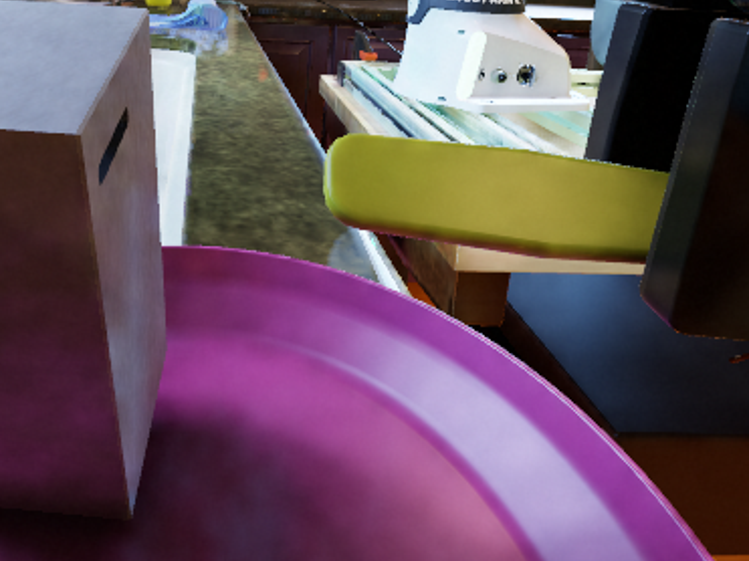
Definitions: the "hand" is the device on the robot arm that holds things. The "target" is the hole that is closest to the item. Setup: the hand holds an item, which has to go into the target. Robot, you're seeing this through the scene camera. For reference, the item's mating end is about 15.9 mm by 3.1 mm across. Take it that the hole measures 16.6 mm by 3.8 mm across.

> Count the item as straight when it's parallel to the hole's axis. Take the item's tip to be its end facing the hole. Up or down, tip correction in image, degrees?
Down 3°
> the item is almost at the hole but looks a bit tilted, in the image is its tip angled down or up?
its tip is angled up.
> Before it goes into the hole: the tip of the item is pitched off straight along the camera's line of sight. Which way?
Toward the lens
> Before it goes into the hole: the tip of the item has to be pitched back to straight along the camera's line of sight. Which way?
Away from the lens
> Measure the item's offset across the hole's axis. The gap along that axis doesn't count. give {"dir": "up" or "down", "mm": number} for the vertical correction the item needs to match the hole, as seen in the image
{"dir": "up", "mm": 2.4}
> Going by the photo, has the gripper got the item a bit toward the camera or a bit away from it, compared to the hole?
A bit toward the camera, 4.5 mm.
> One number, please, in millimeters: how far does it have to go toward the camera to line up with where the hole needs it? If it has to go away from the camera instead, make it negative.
-4.5 mm
